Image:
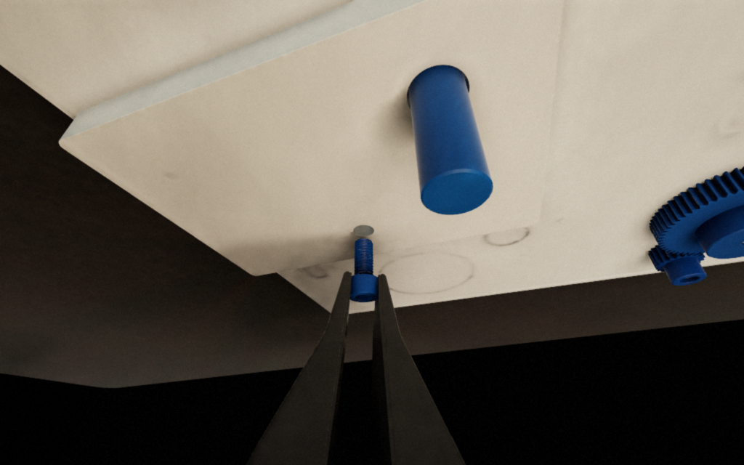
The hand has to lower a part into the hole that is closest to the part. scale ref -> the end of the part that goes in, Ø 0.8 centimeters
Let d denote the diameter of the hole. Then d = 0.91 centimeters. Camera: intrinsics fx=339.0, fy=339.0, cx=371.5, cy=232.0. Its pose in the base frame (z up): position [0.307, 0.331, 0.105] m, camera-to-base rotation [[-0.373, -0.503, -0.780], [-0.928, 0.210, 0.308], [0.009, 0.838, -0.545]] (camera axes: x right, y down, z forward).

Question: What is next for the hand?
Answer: Swing the part's rear end 3.9° to the near side, pivoting on its leading end. Then guide it straight in.
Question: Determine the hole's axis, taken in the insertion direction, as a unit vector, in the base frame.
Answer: [0.00, 0.00, -1.00]
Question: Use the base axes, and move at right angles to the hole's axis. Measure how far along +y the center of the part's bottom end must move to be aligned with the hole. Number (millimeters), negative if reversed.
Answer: 0.2
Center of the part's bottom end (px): (363, 242)
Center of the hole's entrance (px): (363, 231)
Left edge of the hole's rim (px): (353, 231)
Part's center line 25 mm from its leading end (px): (363, 297)
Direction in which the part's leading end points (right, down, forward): [-0.01, -0.87, 0.49]
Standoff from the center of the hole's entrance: 6.4 mm
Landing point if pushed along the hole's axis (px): (363, 230)
